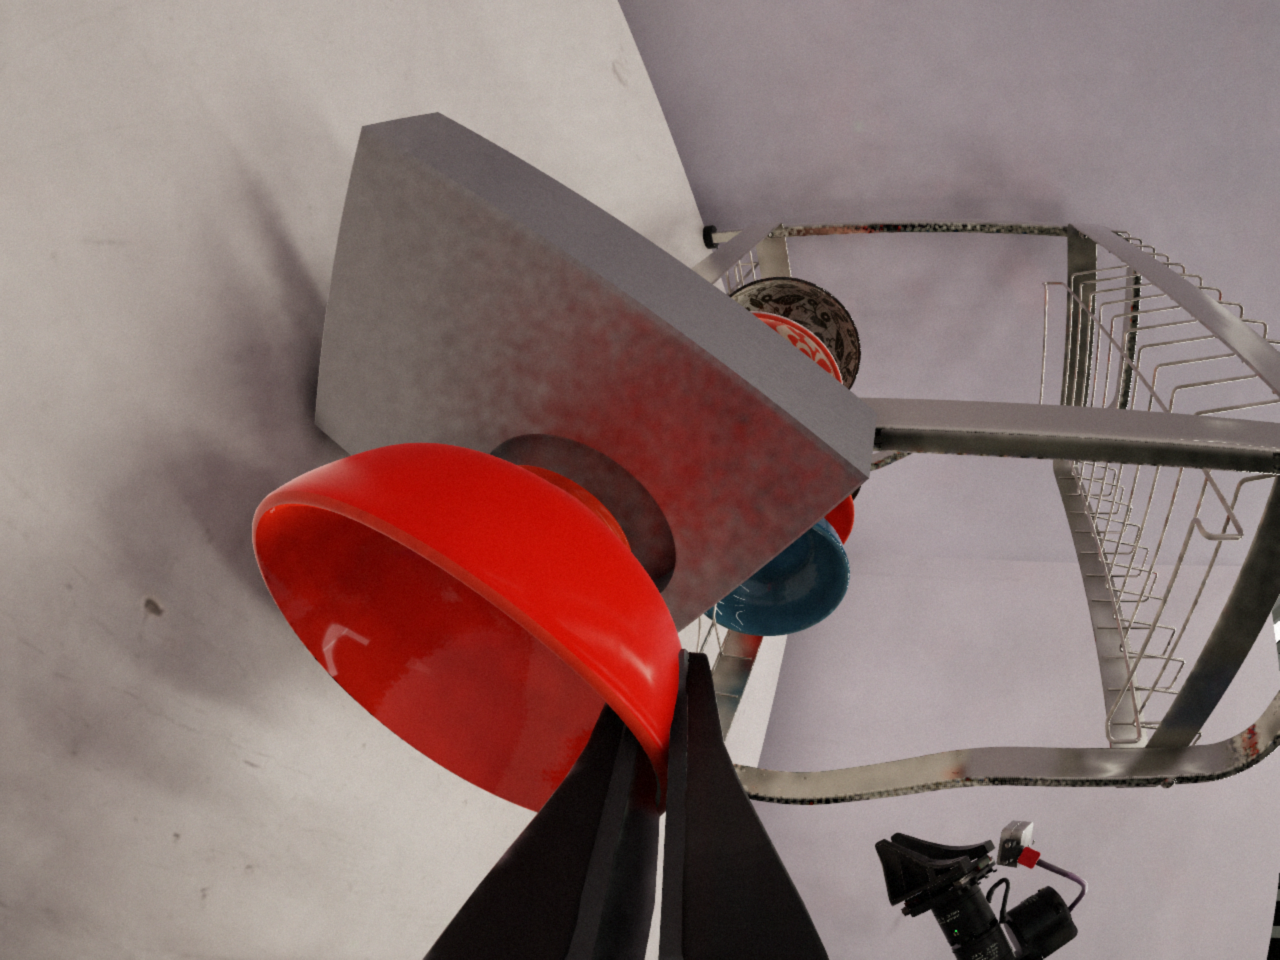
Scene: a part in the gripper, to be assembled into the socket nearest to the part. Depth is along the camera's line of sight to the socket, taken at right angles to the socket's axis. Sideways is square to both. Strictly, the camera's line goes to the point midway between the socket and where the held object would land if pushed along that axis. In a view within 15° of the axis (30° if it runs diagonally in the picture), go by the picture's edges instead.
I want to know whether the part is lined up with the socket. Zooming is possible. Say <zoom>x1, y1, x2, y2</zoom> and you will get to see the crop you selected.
<zoom>310, 350, 770, 810</zoom>
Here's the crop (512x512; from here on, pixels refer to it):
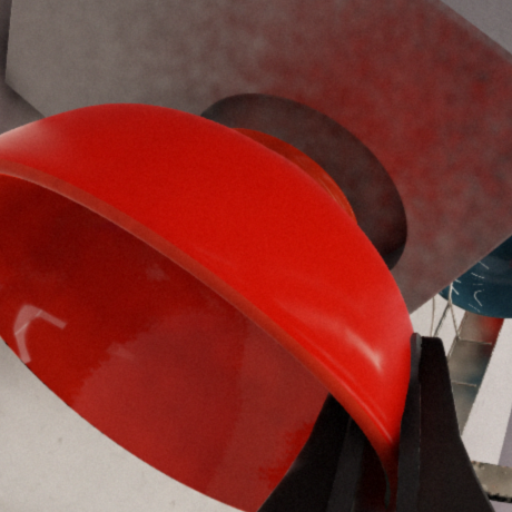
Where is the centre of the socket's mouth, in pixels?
(290, 199)
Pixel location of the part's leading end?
(269, 207)
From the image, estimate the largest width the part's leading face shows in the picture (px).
196
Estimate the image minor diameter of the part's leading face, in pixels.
120
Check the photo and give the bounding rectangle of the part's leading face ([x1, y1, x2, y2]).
[188, 125, 361, 278]
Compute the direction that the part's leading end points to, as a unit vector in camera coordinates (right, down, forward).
[0.38, -0.57, 0.73]
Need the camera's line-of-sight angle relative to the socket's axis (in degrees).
51
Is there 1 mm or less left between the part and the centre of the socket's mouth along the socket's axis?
No
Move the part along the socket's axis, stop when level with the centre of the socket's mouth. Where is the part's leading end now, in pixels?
(277, 197)
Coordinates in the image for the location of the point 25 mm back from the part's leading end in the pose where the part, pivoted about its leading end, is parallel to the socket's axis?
(217, 277)
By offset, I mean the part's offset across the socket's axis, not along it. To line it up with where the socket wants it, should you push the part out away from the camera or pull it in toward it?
Pull in
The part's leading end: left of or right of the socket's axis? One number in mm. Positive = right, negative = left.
-2.9
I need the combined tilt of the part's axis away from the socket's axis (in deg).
0
